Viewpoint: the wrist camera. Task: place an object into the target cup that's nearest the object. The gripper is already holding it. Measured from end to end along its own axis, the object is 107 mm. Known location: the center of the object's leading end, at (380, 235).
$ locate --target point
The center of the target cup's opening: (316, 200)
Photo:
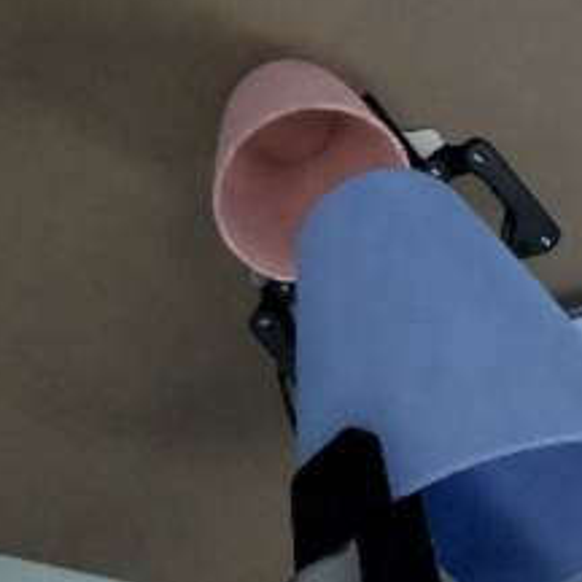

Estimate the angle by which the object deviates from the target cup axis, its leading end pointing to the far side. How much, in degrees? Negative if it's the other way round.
-9
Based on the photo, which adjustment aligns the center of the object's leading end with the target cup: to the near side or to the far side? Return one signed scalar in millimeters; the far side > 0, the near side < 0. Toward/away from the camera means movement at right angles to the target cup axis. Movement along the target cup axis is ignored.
+3.8
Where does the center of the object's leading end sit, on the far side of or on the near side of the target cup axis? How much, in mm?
Near side, 3.8 mm
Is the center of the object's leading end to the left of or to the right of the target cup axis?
Right
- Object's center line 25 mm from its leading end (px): (399, 286)
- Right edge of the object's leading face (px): (457, 205)
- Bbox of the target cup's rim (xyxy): [218, 109, 405, 279]
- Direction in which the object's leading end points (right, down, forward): [-0.23, -0.65, 0.72]
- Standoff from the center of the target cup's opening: 45.5 mm
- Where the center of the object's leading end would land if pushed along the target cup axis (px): (351, 176)
